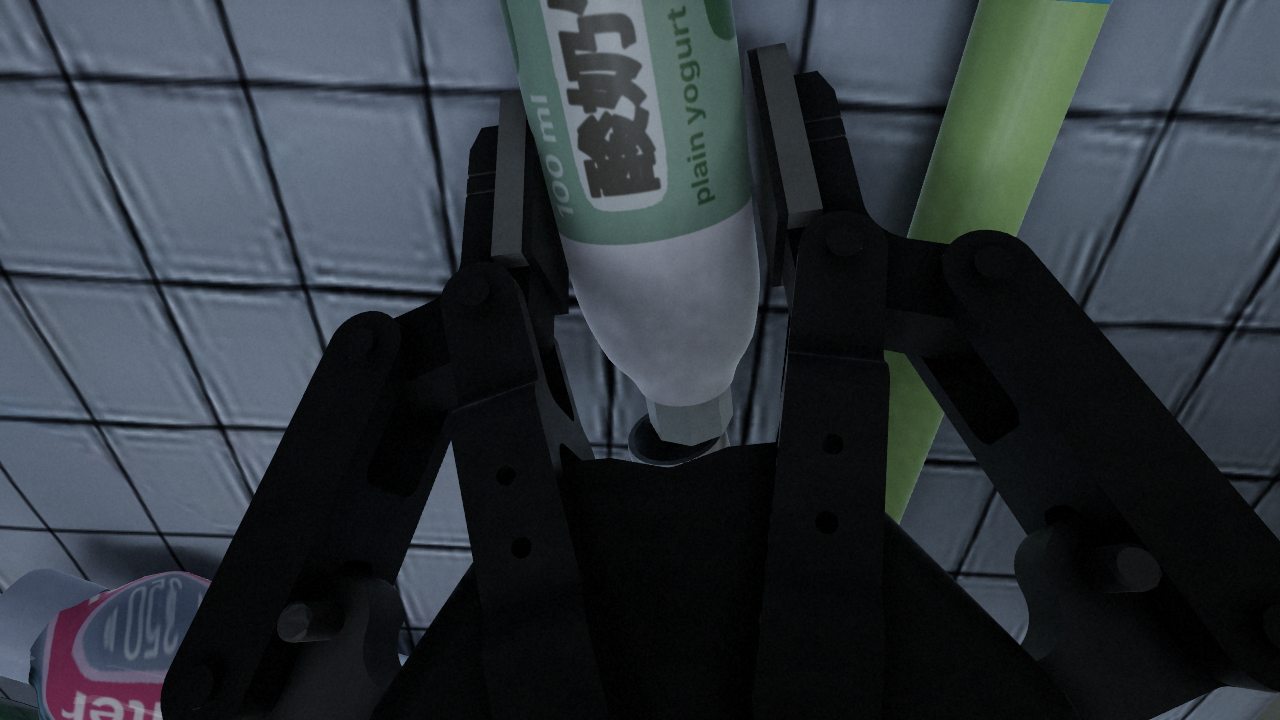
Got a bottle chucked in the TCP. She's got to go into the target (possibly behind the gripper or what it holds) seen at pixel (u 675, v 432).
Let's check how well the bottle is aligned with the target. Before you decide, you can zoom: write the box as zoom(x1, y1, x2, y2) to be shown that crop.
zoom(460, 210, 810, 560)
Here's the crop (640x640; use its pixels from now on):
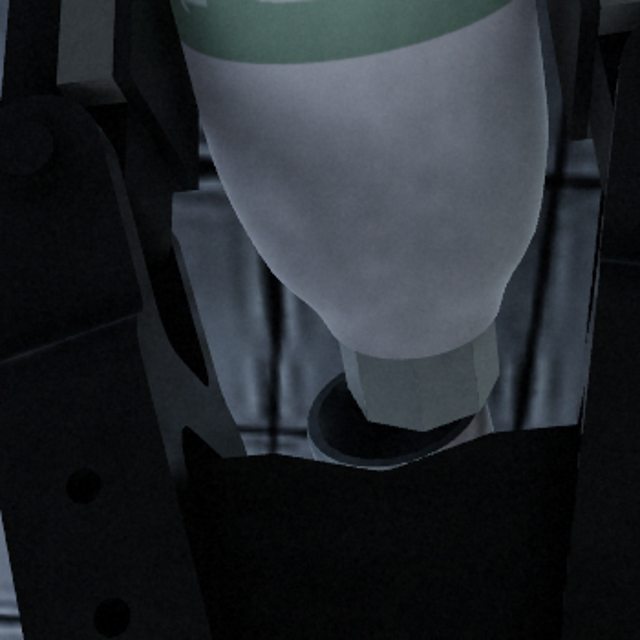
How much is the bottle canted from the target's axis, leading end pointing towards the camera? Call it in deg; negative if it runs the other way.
-2.1
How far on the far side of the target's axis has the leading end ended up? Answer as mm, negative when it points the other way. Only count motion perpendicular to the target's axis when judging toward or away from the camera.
-3
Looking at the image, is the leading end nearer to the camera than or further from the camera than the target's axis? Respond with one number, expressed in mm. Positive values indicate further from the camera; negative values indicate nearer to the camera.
-3
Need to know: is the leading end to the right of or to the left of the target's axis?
Right
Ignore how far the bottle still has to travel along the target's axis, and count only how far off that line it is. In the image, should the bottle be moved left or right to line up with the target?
Left
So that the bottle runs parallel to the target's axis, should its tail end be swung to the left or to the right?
Left
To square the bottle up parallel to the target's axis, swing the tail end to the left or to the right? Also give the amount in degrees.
Left, 5.0°
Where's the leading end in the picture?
x=423, y=381
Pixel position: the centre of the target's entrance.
x=393, y=406
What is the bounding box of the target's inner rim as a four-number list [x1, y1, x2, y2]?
[318, 356, 470, 460]
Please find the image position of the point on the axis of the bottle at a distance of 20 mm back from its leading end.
x=402, y=255
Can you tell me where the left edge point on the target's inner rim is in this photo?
x=318, y=428
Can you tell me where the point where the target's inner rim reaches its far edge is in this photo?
x=381, y=361
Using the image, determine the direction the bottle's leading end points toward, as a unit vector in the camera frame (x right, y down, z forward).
[0.18, 0.83, 0.54]
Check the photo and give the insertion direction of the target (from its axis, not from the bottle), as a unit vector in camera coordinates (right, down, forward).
[0.27, 0.82, 0.50]
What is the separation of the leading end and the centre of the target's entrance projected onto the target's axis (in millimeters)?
5 mm
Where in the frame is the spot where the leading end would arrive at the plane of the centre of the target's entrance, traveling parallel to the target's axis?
x=431, y=410
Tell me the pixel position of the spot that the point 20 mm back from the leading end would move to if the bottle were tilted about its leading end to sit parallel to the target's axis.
x=387, y=255
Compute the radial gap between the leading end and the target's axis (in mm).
6 mm
